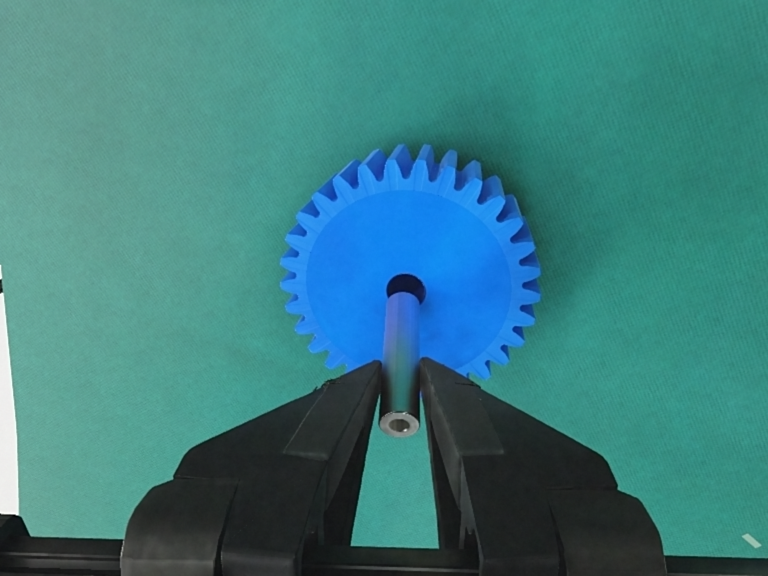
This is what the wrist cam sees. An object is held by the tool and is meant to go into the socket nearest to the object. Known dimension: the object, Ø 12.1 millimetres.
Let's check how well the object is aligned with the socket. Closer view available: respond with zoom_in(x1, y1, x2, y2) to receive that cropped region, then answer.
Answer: zoom_in(290, 240, 480, 430)
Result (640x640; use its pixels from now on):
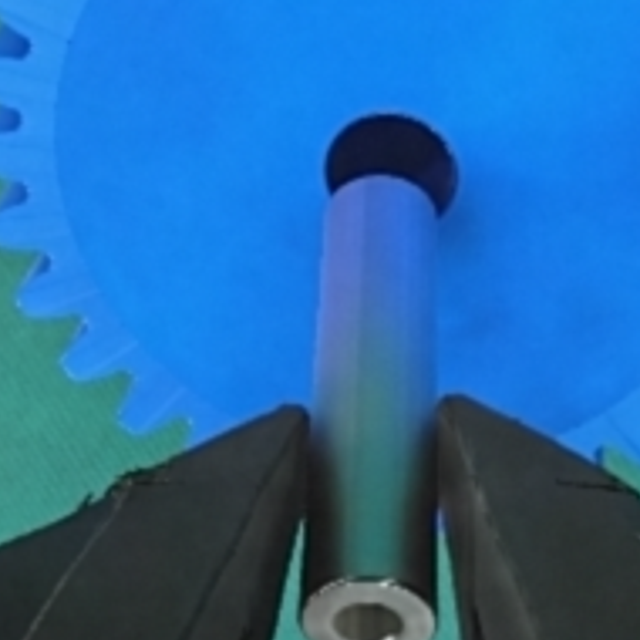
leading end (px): [380, 216]
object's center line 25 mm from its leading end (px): [375, 382]
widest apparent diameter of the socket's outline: 125 px
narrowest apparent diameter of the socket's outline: 113 px
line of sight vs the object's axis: 40°
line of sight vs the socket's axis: 26°
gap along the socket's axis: 5.0 mm
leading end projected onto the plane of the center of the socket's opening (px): [385, 196]
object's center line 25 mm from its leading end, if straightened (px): [351, 332]
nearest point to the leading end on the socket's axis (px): [385, 193]
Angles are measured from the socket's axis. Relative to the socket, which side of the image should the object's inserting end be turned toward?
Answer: Right
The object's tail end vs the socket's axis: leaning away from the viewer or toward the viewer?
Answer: away
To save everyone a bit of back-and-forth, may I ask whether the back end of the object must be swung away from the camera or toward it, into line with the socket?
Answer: Toward
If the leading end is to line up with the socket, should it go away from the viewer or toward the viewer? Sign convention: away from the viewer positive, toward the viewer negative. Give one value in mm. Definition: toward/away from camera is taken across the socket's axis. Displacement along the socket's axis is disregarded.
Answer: -2.9
